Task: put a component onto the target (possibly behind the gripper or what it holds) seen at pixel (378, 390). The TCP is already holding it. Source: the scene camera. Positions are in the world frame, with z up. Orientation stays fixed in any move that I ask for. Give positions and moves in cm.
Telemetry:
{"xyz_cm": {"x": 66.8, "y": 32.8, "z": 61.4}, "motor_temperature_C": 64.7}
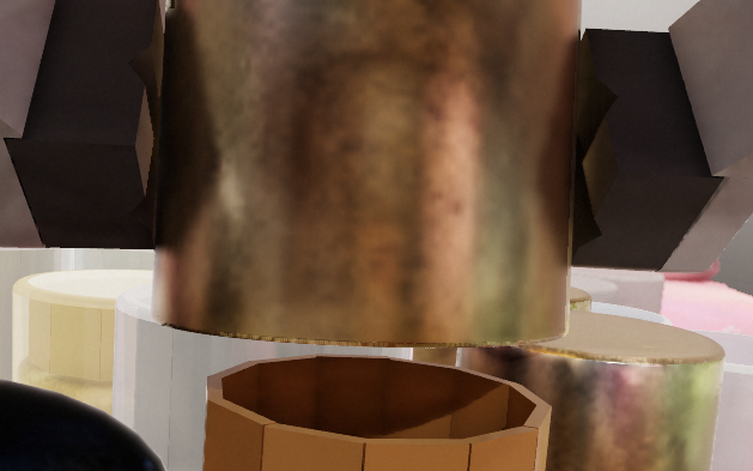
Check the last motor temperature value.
64.7 C

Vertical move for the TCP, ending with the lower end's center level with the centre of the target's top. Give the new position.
{"x": 66.8, "y": 32.8, "z": 60.7}
